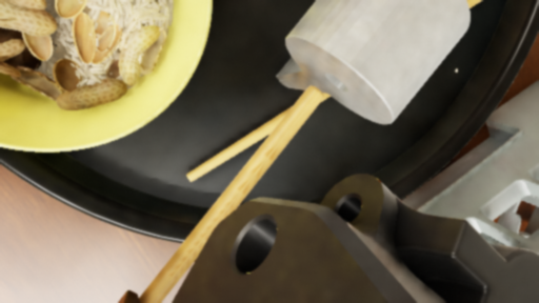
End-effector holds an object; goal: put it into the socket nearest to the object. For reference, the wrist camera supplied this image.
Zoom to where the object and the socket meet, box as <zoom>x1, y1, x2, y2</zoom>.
<zoom>270, 30, 380, 140</zoom>
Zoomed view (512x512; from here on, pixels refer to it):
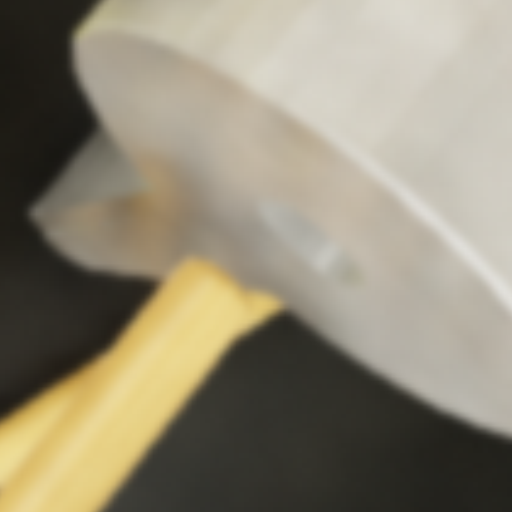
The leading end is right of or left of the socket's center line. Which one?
left
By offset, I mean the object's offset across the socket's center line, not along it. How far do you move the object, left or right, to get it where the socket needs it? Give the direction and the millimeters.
3.7 mm right
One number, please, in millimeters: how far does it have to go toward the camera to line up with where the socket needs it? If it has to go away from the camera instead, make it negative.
+4.0 mm
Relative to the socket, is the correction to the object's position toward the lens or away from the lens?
Toward the lens
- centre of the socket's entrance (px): (311, 244)
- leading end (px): (223, 279)
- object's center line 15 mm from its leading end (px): (107, 425)
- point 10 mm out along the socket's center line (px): (231, 344)
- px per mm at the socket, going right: 12.8
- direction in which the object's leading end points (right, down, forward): [0.62, -0.78, 0.01]
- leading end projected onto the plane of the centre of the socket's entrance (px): (267, 224)
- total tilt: 1°
